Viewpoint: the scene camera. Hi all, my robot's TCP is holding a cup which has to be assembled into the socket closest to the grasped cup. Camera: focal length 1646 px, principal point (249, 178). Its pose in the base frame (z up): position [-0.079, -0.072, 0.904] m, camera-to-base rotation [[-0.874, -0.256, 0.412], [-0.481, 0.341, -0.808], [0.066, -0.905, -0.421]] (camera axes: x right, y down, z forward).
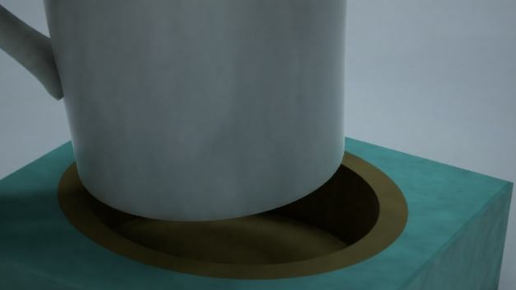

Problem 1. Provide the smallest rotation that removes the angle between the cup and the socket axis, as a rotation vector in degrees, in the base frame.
[6, -6, 0]
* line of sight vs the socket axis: 64°
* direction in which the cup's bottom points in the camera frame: [0.07, 0.89, 0.45]
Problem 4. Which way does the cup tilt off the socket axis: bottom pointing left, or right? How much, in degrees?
right, 8°
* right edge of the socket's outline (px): (379, 205)
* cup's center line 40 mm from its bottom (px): (198, 17)
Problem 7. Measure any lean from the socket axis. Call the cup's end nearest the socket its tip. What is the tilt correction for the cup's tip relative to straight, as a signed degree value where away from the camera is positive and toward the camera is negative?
-2°
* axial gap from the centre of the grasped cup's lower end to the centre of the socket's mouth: 8.8 mm
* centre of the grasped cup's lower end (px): (211, 159)
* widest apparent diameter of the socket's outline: 293 px
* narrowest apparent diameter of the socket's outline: 126 px
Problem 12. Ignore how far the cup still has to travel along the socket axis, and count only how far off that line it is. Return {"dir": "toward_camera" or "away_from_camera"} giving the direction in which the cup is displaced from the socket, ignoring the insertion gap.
{"dir": "away_from_camera"}
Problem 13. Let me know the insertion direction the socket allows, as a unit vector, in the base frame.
[0.00, 0.00, -1.00]
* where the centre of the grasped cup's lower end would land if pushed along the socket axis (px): (209, 189)
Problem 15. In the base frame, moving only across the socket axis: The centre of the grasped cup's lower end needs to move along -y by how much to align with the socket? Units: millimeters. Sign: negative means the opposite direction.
+0.5
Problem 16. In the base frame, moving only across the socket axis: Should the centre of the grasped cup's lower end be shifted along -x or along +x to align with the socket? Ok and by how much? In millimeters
-x, 7.0 mm
